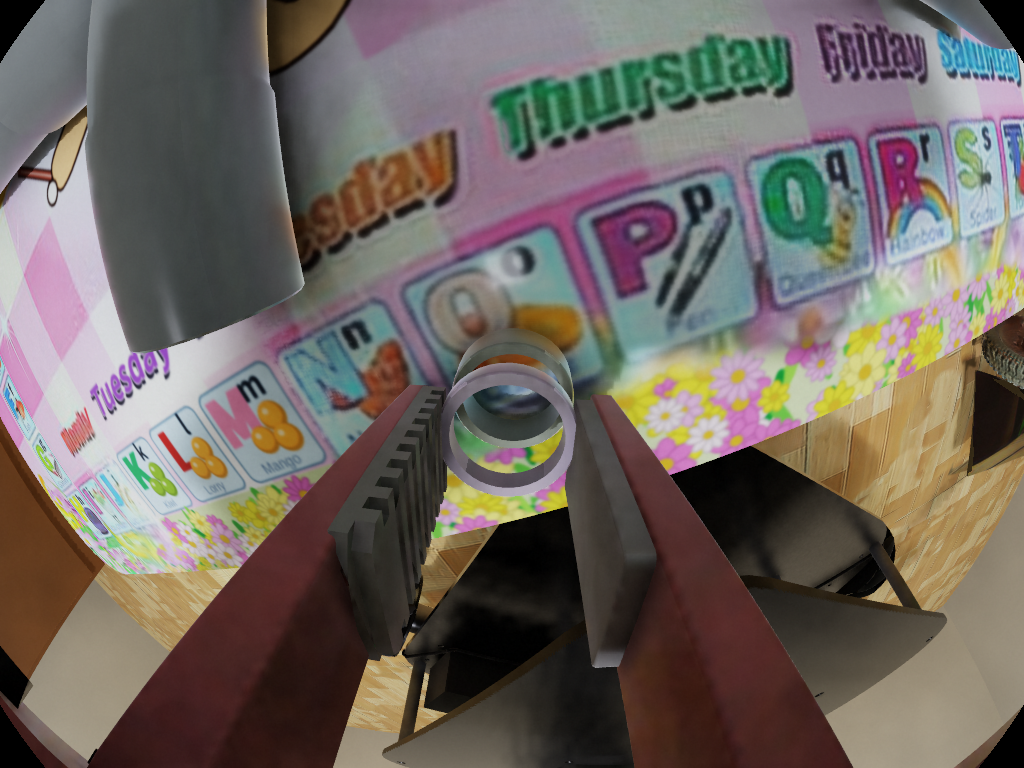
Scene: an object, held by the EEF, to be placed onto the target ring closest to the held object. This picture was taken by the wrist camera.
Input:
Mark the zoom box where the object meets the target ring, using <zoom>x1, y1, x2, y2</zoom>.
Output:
<zoom>380, 270, 600, 490</zoom>
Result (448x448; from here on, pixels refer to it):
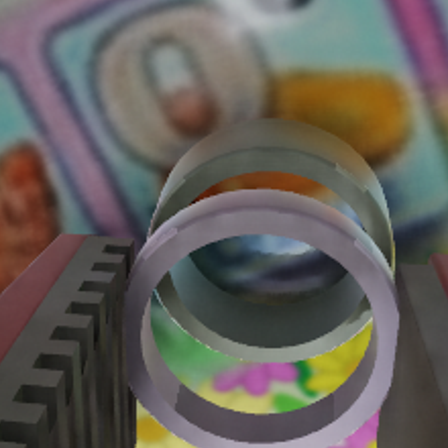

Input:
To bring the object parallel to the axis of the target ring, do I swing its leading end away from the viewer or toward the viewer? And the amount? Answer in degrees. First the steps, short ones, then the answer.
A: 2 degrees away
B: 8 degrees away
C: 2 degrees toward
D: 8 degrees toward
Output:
If it were straight, the object would be seen about 34° from end-on
It's seen about 26° from end-on
Its tail end leans 34 - 26 = 8° toward the viewer, so its leading end points away from the viewer
Answer: D
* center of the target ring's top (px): [269, 264]
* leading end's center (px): [261, 319]
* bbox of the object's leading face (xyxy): [124, 187, 399, 434]
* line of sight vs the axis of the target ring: 30 degrees
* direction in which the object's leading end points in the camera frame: [0.03, -0.35, 0.94]
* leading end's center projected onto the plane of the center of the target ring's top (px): [266, 261]
